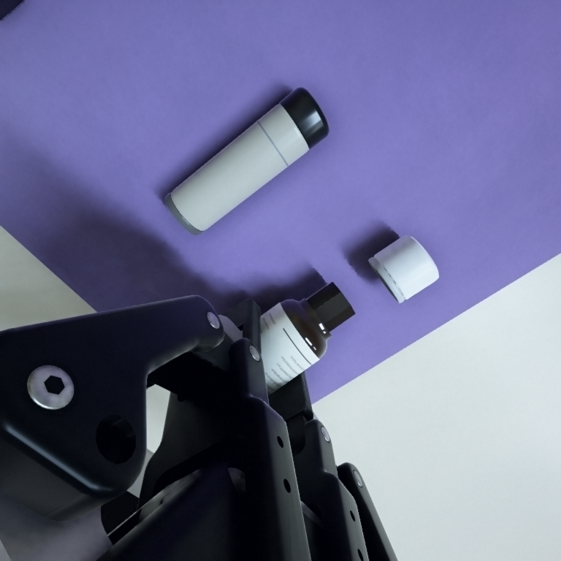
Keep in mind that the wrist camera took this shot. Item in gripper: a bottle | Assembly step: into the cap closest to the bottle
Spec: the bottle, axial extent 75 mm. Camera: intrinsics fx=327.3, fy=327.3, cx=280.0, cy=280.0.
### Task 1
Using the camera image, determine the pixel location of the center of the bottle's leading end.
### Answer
[343, 297]

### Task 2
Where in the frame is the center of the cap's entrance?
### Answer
[383, 281]

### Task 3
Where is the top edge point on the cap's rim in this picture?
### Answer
[369, 261]

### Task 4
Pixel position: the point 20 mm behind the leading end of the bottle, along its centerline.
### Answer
[303, 325]

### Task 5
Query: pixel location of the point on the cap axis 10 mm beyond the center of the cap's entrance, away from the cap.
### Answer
[362, 295]

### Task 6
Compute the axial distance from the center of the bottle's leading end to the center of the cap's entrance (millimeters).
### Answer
16.7 mm

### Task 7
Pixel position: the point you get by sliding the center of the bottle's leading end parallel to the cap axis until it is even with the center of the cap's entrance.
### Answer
[378, 273]

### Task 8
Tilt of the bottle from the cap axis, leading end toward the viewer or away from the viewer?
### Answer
Away

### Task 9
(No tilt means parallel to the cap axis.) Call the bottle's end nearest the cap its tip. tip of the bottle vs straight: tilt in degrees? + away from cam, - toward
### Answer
+9°

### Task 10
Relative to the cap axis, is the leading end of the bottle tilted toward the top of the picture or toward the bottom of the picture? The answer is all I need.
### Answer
Up

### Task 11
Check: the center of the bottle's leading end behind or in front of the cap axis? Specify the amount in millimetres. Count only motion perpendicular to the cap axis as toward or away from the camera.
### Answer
Hard to tell from this view: probably between 20.0 mm in front and 8.0 mm behind. A closer look or another angle would help.
